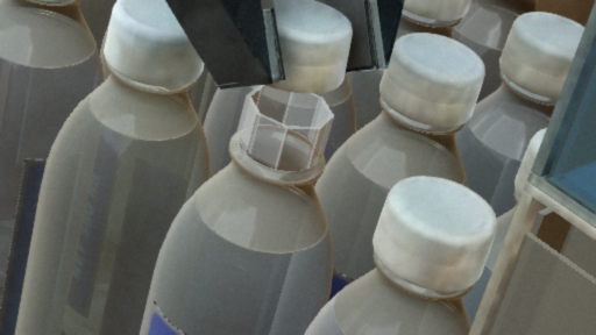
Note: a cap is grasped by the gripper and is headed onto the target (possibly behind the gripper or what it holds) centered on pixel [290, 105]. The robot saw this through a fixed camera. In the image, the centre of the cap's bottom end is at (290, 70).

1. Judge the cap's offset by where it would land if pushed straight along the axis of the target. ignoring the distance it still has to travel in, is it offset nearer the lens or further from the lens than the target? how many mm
further from the lens, 5.4 mm
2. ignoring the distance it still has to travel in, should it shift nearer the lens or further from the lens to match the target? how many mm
nearer the lens, 5.4 mm
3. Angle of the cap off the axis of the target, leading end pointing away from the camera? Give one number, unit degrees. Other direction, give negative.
-5.1
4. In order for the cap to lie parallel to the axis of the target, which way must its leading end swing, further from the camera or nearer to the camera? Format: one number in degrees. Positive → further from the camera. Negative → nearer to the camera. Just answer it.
5.1
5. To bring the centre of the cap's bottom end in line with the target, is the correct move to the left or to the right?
Right
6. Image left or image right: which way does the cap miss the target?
Image left
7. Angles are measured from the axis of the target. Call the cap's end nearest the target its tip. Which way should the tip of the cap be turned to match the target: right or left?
Left
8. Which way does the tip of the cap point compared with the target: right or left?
Right
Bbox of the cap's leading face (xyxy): [236, 48, 343, 94]
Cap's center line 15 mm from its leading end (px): (299, 24)
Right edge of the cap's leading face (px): (343, 81)
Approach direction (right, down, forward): [-0.23, 0.82, 0.52]
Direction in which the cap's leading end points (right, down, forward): [-0.18, 0.88, 0.44]
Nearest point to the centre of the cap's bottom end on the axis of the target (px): (297, 81)
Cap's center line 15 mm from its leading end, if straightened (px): (302, 26)
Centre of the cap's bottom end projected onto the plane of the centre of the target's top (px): (283, 94)
